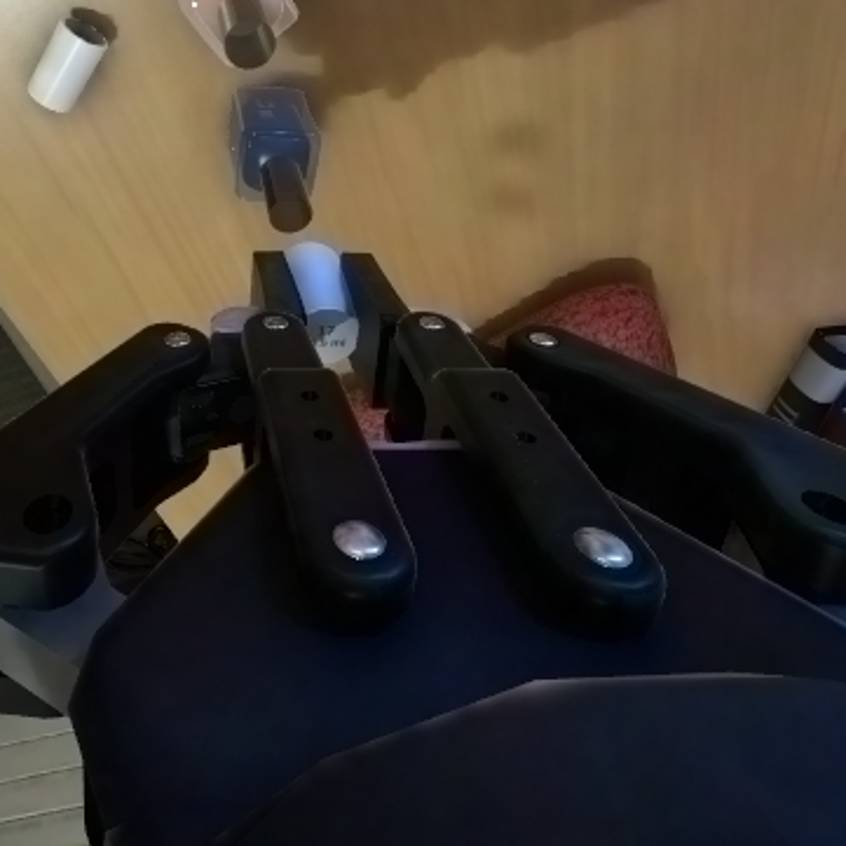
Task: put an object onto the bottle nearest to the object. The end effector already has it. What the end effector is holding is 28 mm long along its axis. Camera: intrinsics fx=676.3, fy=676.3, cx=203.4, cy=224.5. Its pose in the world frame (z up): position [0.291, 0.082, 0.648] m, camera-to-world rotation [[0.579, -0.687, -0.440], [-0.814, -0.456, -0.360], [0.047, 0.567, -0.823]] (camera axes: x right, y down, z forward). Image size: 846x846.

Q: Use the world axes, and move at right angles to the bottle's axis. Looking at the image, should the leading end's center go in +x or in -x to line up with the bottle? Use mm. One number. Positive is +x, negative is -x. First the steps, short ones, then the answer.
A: Move right ≈ -0.3 mm, along [0.79, -0.61, 0.00]
Move away from the camera ≈ 1.7 mm, along [-0.61, -0.79, 0.00]
x: -0.3 × 0.79 + 1.7 × -0.61 = -1.3 mm
Answer: -1.3
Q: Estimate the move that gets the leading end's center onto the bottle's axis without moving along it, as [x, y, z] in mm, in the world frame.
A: [-1.3, -1.1, 0.0]
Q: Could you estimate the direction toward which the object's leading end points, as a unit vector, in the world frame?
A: [-0.05, -0.07, -1.00]
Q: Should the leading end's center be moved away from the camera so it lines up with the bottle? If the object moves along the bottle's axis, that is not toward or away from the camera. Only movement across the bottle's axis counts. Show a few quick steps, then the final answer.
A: Leading end at (307, 270), bottle at (290, 215)
Gap along the axis ≈ 28.2 mm
Pushed straight on, it lands at (290, 210)
Its miss has a component of 4.8 px toward the camera
Scale that way ≈ 2.77 px/mm
Offset = 4.8 / 2.77 = 1.7 mm
Answer: yes
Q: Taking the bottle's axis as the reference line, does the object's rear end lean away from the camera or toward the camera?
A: toward
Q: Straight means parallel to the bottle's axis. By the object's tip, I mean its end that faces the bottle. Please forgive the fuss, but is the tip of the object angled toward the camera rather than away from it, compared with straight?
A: No
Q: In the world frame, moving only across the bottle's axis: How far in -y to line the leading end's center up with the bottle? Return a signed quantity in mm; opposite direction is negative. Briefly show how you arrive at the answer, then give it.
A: Move right ≈ -0.3 mm, along [0.79, -0.61, 0.00]
Move away from the camera ≈ 1.7 mm, along [-0.61, -0.79, 0.00]
y: -0.3 × -0.61 + 1.7 × -0.79 = -1.2 mm
Answer: 1.2
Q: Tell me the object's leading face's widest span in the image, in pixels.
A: 67
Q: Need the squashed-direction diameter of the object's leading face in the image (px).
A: 54
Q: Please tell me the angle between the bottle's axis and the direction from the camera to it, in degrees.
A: 35
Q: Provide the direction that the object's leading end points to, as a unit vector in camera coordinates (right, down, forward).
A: [-0.01, -0.50, 0.87]
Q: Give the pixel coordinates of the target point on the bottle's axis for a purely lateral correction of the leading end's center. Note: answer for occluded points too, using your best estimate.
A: (307, 275)
